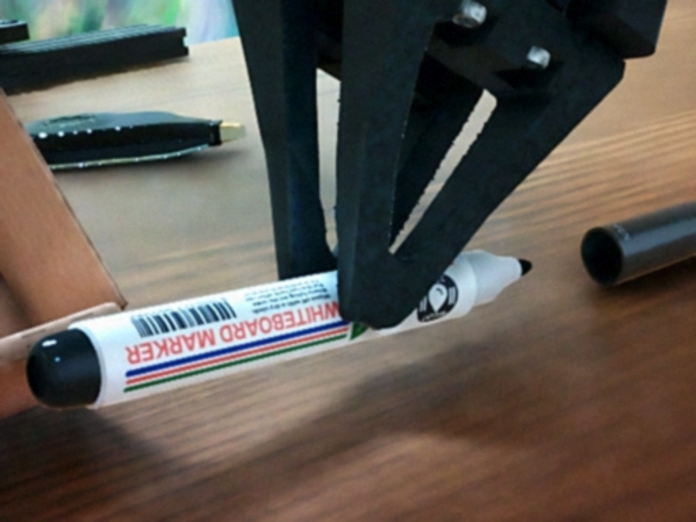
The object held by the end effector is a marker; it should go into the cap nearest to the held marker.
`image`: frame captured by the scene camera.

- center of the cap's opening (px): x=602, y=256
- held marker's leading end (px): x=530, y=265
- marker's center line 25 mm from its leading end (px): x=459, y=281
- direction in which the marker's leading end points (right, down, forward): [0.75, -0.15, 0.64]
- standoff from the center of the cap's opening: 21.7 mm
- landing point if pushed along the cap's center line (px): x=594, y=244
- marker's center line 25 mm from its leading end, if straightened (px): x=449, y=290
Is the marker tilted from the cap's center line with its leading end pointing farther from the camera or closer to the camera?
farther
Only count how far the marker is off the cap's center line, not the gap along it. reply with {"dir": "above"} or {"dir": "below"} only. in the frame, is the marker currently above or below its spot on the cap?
{"dir": "above"}
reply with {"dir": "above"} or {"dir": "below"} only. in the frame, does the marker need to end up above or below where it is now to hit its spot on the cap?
{"dir": "below"}
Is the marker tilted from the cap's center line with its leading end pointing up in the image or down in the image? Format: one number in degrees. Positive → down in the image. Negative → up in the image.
3
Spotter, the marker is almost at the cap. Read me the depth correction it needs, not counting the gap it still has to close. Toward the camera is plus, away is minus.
+1.3 mm
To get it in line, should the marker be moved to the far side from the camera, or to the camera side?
To the camera side, 1.3 mm.
